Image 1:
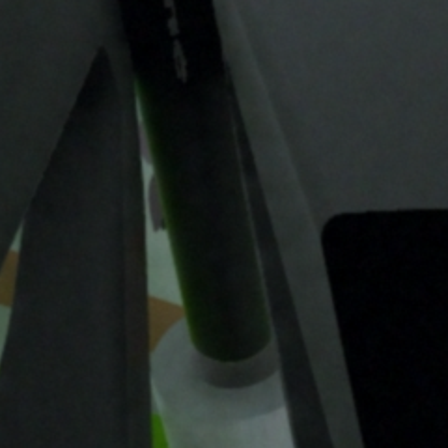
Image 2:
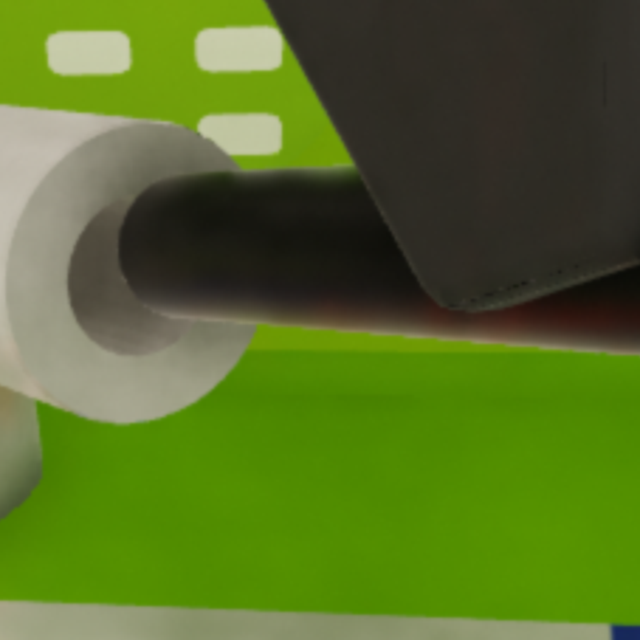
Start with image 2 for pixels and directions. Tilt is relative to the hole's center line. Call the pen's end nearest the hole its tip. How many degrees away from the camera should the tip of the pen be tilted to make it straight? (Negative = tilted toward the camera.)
-3°
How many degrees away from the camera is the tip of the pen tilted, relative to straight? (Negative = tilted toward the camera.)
3°
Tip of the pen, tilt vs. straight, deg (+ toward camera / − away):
-3°
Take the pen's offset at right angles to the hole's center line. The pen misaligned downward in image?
No
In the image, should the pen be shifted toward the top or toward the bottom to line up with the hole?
Toward the bottom
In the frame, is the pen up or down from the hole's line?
It's up from the line in the frame.
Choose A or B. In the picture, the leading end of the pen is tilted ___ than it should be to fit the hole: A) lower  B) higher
A
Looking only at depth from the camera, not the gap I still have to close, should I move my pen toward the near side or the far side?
Toward the far side.
